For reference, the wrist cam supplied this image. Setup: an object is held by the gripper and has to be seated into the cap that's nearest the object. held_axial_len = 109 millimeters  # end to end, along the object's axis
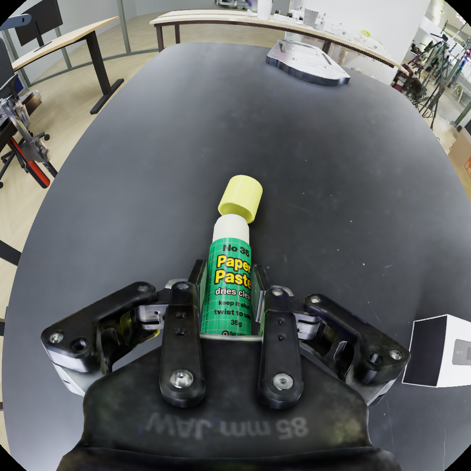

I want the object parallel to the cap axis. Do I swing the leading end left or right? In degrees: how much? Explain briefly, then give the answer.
Leading end at (231, 224)
50 mm back along its center line: (228, 281)
If it were straight, that would be at (210, 283)
The difference has a component of 16.0 px right
At about 1.46 px/mm, that's 16.0 / 1.46 = 11.0 mm
Its tail end leans asin(11.0 / 50) = 13° that way, so its leading end points left
So: Right, 13 degrees
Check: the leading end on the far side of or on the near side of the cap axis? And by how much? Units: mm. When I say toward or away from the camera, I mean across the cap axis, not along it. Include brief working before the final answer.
Leading end at (231, 224), cap at (235, 213)
Gap along the axis ≈ 8.6 mm
Pushed straight in, it lands at (235, 215)
Its miss has a component of 1.7 px to the far side
Scale that way ≈ 0.61 px/mm
Offset = 1.7 / 0.61 = 2.8 mm
So: Far side, 2.8 mm
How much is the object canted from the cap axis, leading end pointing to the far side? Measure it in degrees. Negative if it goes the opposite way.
+16
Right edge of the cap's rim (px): (252, 219)
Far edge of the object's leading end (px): (229, 233)
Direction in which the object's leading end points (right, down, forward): [0.03, -0.79, 0.62]
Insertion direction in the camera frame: [0.30, -0.86, 0.41]
